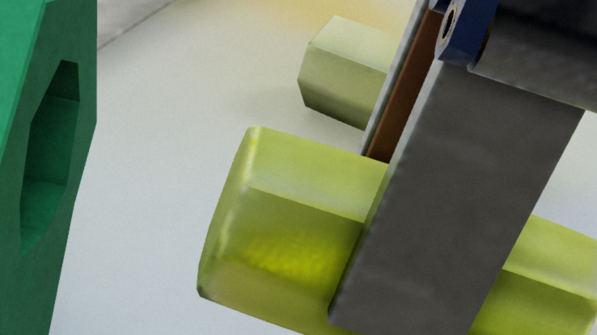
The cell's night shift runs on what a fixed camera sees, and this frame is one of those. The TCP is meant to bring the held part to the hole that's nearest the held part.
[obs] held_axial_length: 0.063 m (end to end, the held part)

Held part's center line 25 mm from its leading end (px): [360, 249]
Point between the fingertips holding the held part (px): [394, 270]

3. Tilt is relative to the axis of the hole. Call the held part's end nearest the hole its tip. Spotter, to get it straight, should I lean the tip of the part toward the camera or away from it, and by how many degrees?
Away from the camera, 12°

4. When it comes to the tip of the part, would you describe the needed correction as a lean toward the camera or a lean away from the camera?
Away
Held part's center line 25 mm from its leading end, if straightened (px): [368, 231]
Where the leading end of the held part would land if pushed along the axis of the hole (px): [50, 165]

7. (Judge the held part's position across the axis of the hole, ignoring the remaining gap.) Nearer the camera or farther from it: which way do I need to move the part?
Nearer the camera.

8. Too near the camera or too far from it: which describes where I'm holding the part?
Too far from it.
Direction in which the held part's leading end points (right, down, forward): [-0.94, -0.33, -0.06]
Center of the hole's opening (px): [51, 152]
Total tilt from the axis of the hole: 14 deg
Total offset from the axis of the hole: 2.7 mm
